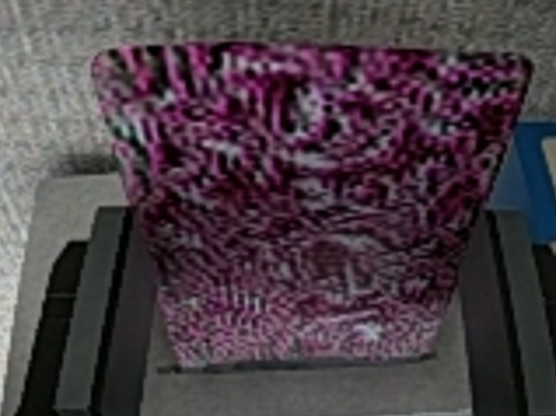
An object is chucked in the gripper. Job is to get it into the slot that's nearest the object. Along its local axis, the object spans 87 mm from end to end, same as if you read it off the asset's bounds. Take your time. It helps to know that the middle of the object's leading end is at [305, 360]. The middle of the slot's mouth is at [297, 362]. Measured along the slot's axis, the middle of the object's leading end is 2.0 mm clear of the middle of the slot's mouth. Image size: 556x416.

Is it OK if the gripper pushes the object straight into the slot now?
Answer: No. Swing the object's rear end 3° toward the viewer, pivoting on its leading end. Shift the object 2 mm to the left. Then guide it straight in.
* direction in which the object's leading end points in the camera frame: [0.08, 0.55, 0.83]
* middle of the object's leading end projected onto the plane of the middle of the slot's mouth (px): [305, 363]
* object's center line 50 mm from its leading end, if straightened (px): [309, 241]
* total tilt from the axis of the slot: 3°
